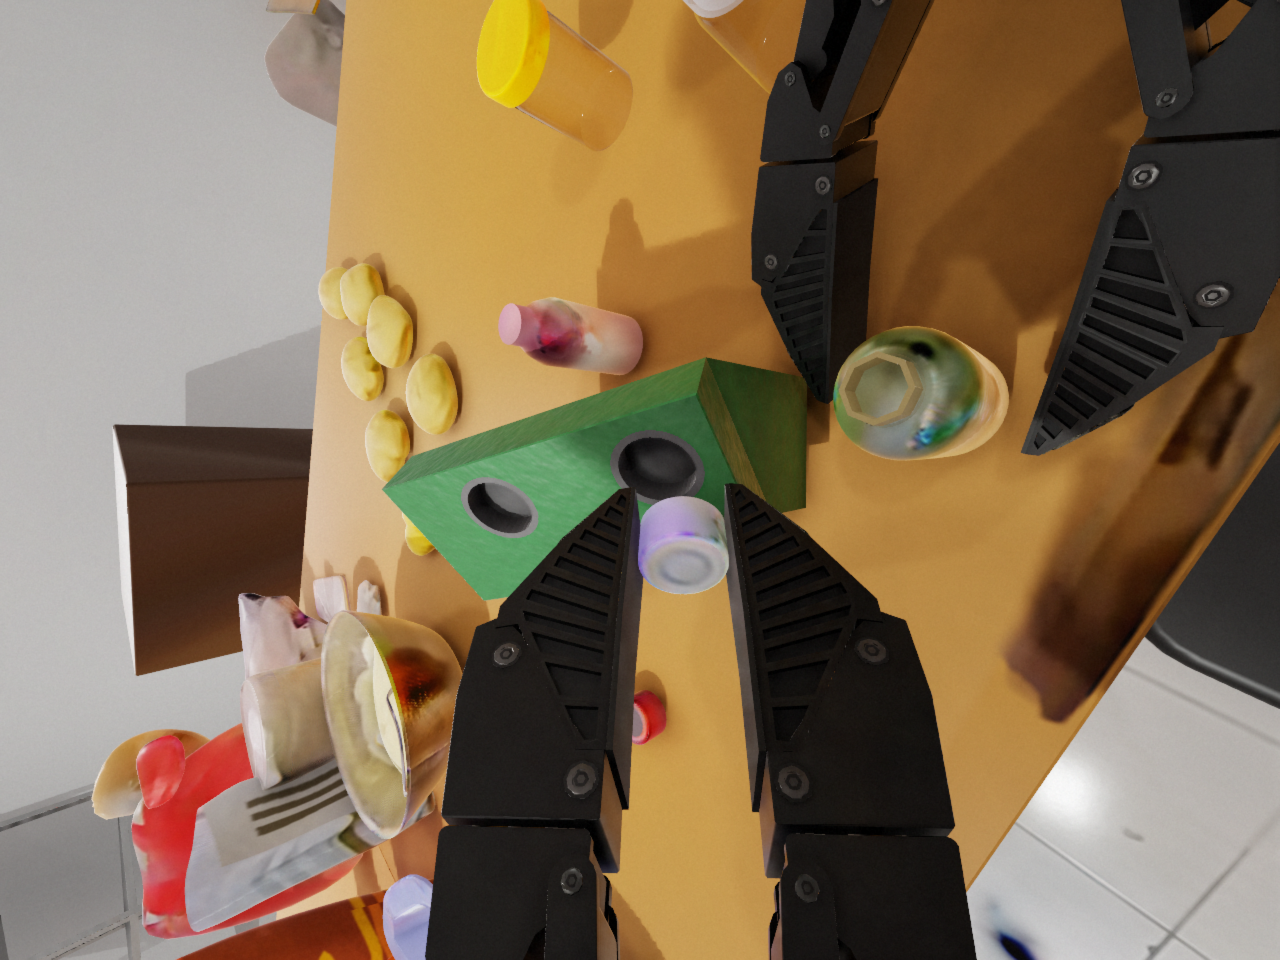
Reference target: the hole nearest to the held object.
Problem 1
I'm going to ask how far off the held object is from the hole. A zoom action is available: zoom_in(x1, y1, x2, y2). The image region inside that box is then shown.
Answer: zoom_in(550, 320, 850, 620)
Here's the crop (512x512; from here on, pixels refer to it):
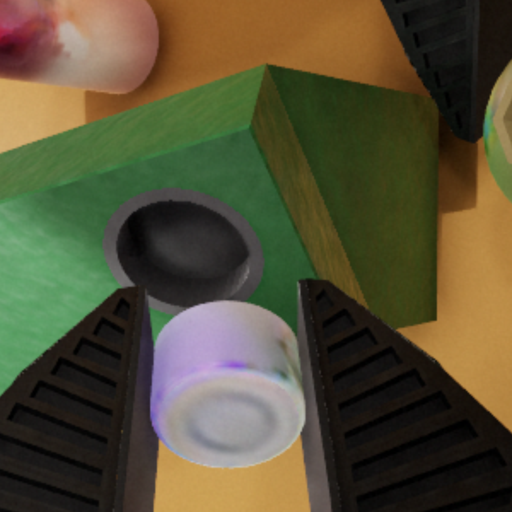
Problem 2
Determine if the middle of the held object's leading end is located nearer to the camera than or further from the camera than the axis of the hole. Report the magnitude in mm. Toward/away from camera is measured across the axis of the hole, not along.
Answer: 6.1 mm nearer
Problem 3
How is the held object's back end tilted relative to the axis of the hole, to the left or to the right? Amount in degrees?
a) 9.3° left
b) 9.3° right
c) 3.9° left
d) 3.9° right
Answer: b
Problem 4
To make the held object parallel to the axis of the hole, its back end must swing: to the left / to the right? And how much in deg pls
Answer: 9.3° left
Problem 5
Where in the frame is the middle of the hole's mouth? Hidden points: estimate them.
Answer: (182,256)
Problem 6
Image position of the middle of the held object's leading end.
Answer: (225,350)
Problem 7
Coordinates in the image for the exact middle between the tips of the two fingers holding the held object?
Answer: (225,352)
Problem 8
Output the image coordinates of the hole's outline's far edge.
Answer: (170,304)
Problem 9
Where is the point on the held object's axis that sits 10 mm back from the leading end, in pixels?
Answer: (227,396)
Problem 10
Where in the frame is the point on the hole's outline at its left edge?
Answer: (116,239)
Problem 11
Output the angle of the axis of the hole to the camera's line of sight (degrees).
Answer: 40.0
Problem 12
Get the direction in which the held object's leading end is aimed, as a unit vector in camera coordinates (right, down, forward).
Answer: [0.05, -0.62, 0.78]
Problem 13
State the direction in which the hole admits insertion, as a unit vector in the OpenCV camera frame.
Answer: [0.21, -0.63, 0.75]
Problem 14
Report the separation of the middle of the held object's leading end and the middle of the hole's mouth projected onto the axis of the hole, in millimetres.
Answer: 27.3
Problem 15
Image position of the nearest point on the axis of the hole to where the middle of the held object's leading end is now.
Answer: (151,357)
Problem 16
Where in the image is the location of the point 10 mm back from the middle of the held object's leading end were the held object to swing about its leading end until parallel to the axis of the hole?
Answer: (216,396)
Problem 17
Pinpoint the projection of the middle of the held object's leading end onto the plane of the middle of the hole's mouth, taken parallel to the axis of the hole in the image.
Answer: (248,247)
